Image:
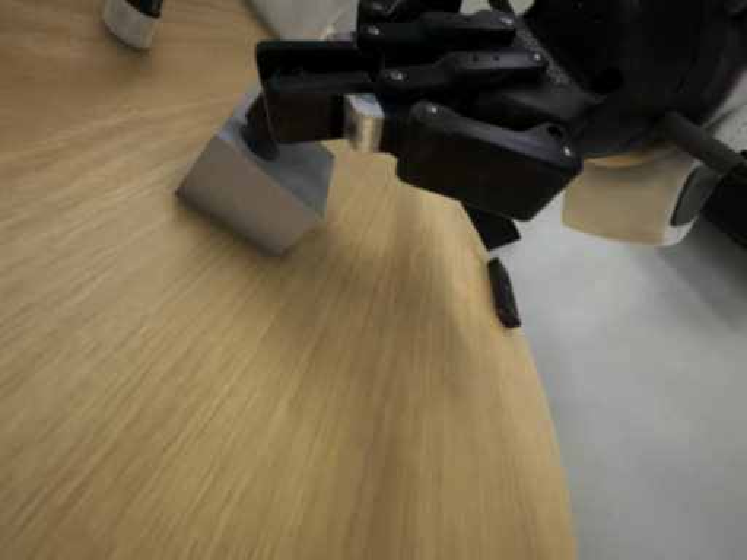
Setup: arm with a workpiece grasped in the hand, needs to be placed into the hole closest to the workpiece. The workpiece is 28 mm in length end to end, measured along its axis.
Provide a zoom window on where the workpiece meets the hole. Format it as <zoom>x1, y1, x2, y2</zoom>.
<zoom>180, 80, 330, 230</zoom>
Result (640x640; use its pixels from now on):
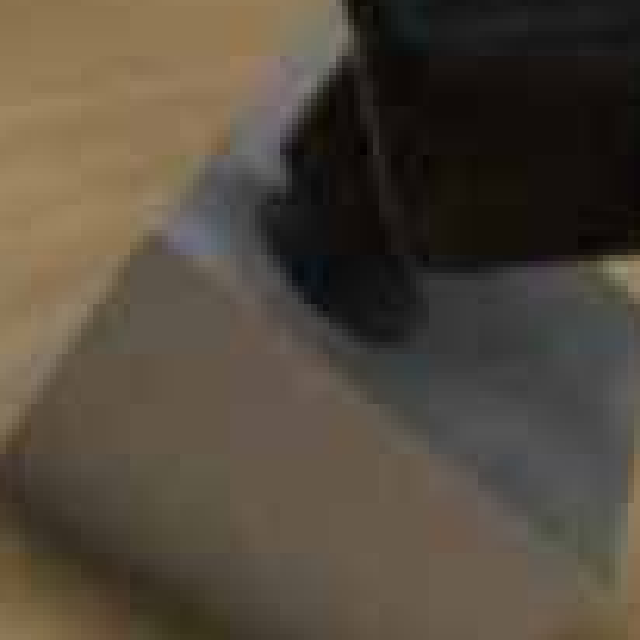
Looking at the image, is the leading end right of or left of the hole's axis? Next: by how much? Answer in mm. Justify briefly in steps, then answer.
Leading end at (354, 208), hole at (349, 269)
Gap along the axis ≈ 7.3 mm
Pushed straight in, it lands at (315, 259)
Its miss has a component of 33.5 px left
Scale that way ≈ 11.62 px/mm
Offset = 33.5 / 11.62 = 2.9 mm
=> 2.9 mm left
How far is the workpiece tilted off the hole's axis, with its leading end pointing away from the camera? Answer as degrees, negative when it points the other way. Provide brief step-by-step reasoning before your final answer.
If it were straight, the workpiece would be seen about 60° from end-on
It's seen about 65° from end-on
Its top leans 65 - 60 = 5° away from the camera, so its leading end points towards the camera
=> -5
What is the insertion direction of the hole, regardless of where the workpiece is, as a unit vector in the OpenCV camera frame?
[-0.75, 0.41, 0.52]
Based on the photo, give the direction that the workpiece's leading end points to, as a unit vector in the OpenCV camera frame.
[-0.79, 0.44, 0.44]
